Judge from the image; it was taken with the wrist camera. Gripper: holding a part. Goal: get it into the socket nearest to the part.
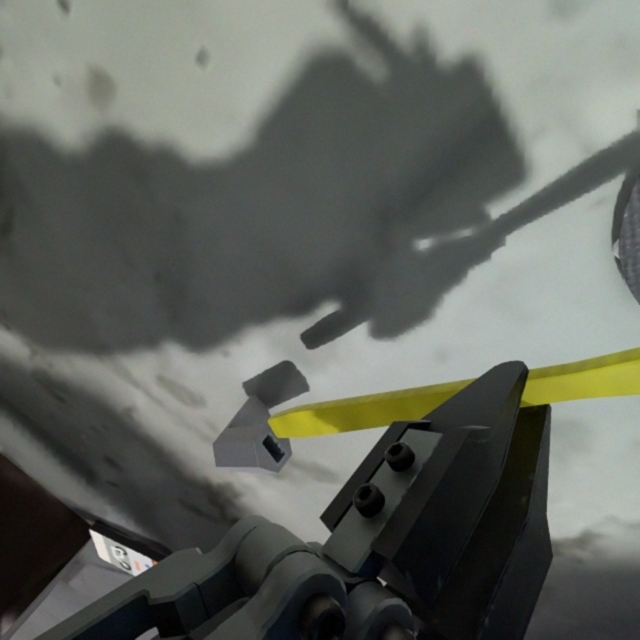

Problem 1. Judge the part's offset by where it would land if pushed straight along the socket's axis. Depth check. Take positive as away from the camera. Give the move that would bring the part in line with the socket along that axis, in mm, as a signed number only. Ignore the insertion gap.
+10.8
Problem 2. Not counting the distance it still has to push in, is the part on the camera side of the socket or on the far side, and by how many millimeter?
On the camera side, 10.8 mm.
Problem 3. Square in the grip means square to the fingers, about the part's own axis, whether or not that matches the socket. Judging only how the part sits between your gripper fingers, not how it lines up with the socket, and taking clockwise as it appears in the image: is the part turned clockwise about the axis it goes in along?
Yes
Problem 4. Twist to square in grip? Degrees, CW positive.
-8°
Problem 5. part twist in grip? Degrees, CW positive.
+8°
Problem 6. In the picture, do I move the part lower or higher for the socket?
Move it lower in the picture.
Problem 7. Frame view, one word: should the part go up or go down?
down
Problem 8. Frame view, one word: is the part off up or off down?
up
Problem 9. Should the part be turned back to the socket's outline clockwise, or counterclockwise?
counterclockwise
